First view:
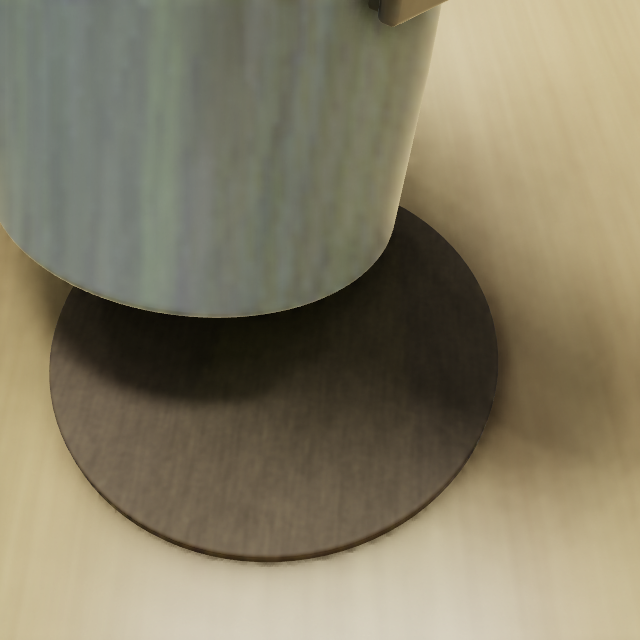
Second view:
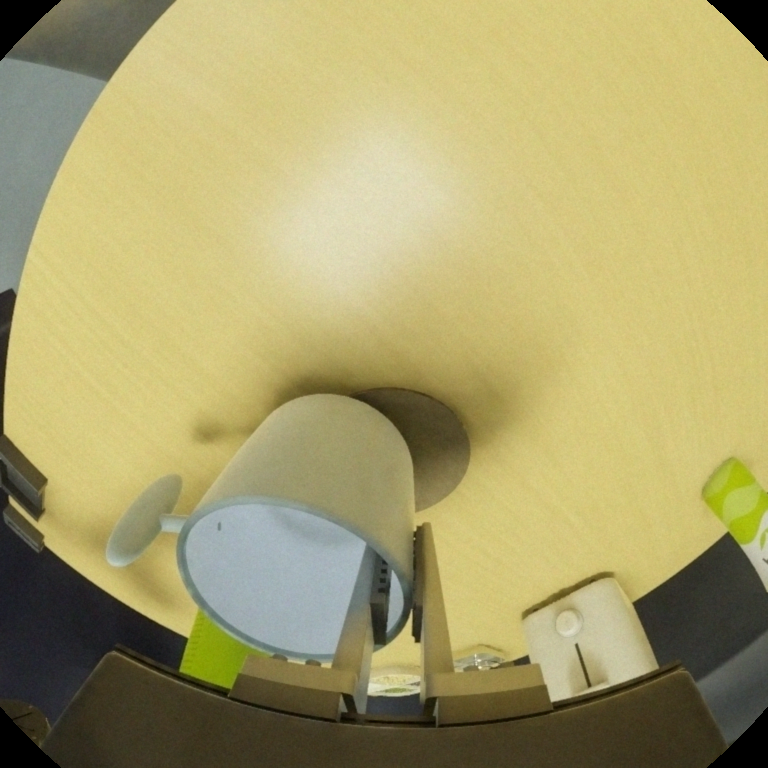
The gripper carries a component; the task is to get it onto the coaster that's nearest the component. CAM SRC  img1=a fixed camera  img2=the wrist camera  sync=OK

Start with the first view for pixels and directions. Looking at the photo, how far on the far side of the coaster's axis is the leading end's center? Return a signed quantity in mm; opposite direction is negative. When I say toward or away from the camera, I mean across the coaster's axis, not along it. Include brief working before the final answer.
The first view: leading end at (200, 186), coaster at (274, 337)
The second view: leading end at (329, 473), coaster at (387, 463)
Let g be the gap along the axis, d the offset away from the first view's camera, and s the offset to the right in the first view
s ≈ -12.2 mm
In the first view it looks 35.9 mm out along the axis: 0.55 g + 0.84 d + 0.05 s = 35.9
In the second view it looks 4.8 mm out along the axis: 0.66 g - 0.48 d - 0.57 s = 4.8
Solving: g = 19.2 mm, d = 30.9 mm
Answer: 30.9
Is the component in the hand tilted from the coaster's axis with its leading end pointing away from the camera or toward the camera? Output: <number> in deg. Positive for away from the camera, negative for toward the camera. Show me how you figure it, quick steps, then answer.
If it were straight, the component would be seen about 44° from end-on
It's seen about 56° from end-on
Its rear end leans 56 - 44 = 12° away from the camera, so its leading end points toward the camera
Answer: -12
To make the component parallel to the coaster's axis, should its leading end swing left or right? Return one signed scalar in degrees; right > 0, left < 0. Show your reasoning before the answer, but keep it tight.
Leading end at (200, 186)
30 mm back along its center line: (210, 64)
If it were straight, that would be at (182, 81)
The difference has a component of 29.8 px right
At about 4.98 px/mm, that's 29.8 / 4.98 = 6.0 mm
Its rear end leans asin(6.0 / 30) = 12° that way, so its leading end points left
Answer: 12
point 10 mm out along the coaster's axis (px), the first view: (272, 312)
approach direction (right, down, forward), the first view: [0.00, 0.56, 0.83]
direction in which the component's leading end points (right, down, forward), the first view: [-0.16, 0.72, 0.67]
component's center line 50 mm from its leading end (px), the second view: (311, 526)
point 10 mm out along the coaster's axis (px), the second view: (387, 475)
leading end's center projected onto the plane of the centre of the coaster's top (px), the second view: (333, 451)
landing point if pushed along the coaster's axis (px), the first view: (209, 240)
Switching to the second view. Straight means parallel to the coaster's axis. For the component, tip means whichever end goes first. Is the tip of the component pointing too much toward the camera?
No
